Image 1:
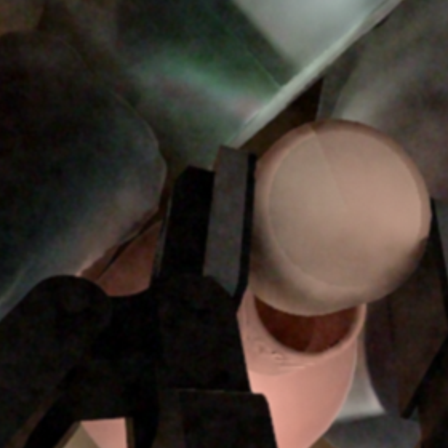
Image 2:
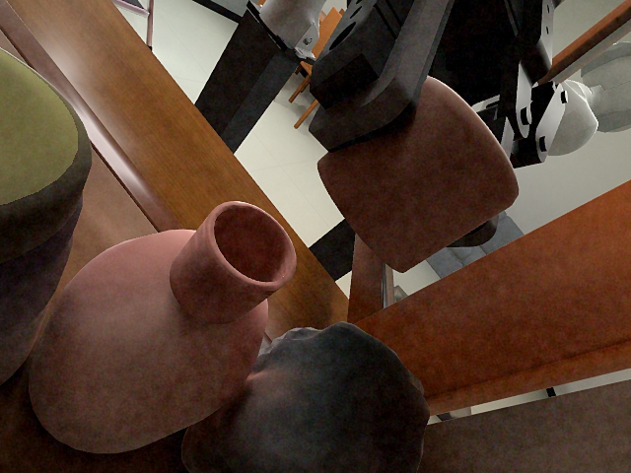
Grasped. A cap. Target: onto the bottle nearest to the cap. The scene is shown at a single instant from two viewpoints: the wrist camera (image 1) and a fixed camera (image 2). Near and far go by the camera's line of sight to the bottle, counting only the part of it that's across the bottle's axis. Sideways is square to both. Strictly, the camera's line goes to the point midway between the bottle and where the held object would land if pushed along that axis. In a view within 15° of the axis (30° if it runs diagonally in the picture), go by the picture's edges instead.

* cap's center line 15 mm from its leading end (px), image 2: [416, 173]
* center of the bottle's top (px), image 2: [256, 242]
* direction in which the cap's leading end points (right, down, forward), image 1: [-0.18, 0.24, 0.95]
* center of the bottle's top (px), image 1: [306, 295]
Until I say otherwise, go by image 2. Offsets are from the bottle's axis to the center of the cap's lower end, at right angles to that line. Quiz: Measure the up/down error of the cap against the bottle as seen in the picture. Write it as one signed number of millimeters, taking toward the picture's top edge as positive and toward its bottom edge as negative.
-13.1 mm
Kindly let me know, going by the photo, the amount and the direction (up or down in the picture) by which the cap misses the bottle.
Down, 13.1 mm
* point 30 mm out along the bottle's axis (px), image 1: [362, 266]
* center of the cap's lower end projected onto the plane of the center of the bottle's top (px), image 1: [258, 263]
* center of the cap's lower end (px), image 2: [364, 214]
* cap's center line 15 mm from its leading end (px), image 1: [326, 219]
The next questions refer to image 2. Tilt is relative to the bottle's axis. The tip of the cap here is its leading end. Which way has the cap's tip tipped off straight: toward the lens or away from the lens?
Toward the lens, by 10°.
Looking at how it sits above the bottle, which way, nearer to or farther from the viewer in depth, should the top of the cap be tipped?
Toward the viewer
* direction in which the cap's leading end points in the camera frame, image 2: [-0.73, 0.57, 0.37]
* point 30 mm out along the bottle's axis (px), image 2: [325, 174]
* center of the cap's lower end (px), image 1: [307, 230]
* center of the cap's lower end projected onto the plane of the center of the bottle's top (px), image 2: [290, 271]
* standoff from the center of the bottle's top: 29.8 mm
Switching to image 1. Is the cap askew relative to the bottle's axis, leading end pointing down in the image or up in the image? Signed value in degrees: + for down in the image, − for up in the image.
-1
